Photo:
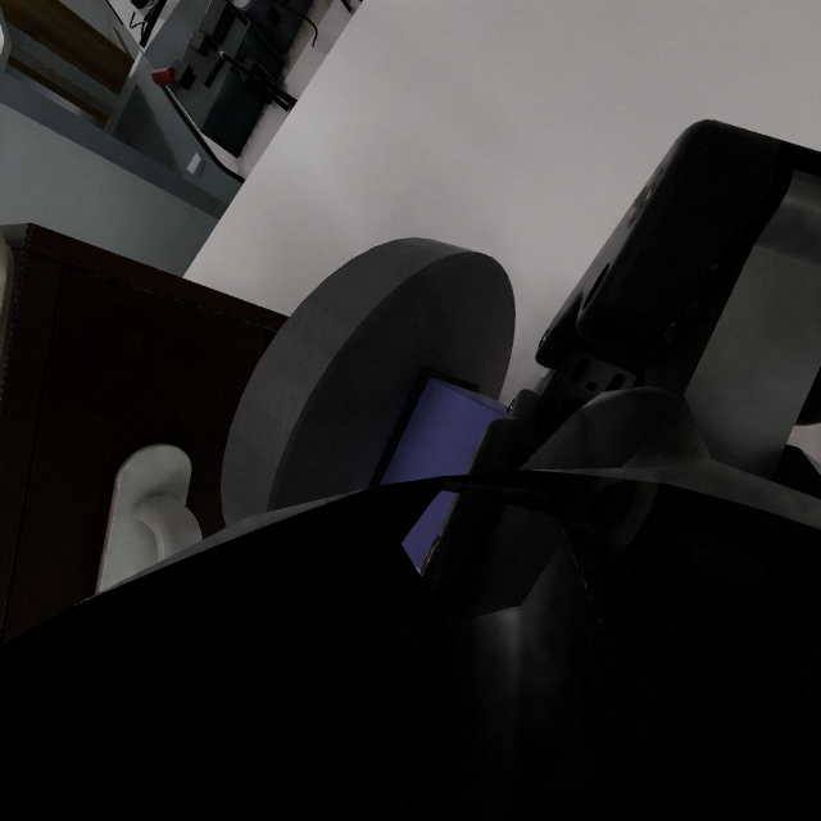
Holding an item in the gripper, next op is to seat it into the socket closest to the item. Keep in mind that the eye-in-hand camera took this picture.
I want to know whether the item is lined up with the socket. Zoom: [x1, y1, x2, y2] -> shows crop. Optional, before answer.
[230, 280, 550, 600]
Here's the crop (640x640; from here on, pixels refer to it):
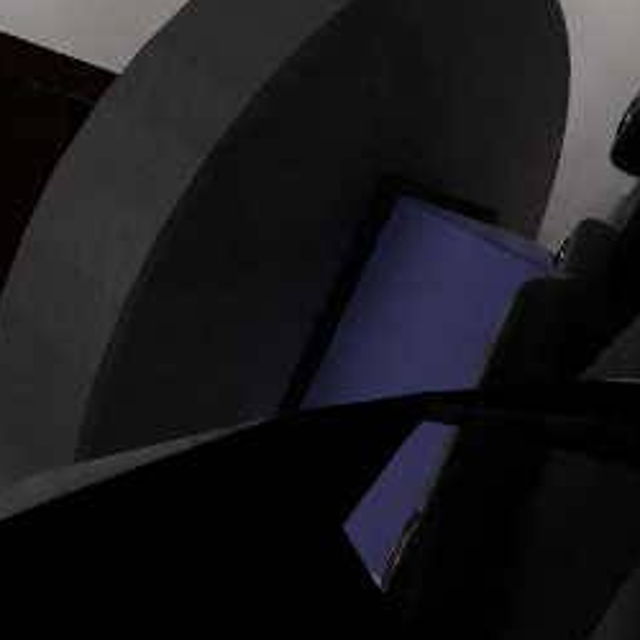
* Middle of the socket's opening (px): x=391, y=326
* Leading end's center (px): x=402, y=340
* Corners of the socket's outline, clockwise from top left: x=384, y=170, x=500, y=212, x=396, y=429, x=246, y=479
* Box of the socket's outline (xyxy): [246, 170, 500, 479]
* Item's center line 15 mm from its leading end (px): x=461, y=376
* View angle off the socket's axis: 68°
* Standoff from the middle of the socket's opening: 0.002 m
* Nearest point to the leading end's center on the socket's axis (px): x=400, y=331
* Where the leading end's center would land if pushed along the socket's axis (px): x=394, y=335
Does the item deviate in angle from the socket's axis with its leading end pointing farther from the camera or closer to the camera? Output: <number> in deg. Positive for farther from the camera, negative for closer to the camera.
1
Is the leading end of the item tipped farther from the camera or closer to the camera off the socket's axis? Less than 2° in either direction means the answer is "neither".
neither
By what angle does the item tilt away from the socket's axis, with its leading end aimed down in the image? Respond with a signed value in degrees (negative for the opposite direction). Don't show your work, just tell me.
-1
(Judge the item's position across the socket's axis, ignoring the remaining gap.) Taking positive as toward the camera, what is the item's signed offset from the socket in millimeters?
-4 mm
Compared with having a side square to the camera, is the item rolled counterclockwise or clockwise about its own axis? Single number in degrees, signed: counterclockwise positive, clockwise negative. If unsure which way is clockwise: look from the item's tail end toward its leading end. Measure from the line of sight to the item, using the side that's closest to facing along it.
15
